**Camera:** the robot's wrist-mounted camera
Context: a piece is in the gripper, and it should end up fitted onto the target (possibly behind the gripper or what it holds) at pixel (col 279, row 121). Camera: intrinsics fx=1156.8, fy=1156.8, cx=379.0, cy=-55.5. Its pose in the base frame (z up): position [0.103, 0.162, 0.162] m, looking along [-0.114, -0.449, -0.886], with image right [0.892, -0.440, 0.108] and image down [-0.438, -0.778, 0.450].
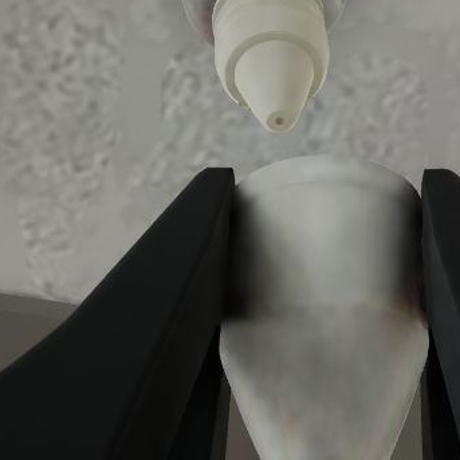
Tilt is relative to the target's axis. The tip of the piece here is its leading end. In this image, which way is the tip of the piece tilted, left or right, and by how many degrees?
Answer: Right, 3.9 degrees
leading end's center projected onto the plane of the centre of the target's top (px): (313, 119)
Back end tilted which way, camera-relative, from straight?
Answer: Away from the camera.
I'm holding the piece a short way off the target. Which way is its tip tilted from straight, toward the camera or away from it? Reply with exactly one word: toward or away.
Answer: toward
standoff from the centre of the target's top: 15.3 mm
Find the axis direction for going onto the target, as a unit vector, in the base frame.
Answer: [0.00, 0.00, -1.00]
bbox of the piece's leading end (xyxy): [222, 153, 422, 261]
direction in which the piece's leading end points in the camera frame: [-0.05, -0.71, 0.71]
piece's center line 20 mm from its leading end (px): (325, 414)
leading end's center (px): (323, 210)
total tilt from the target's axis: 18.4°
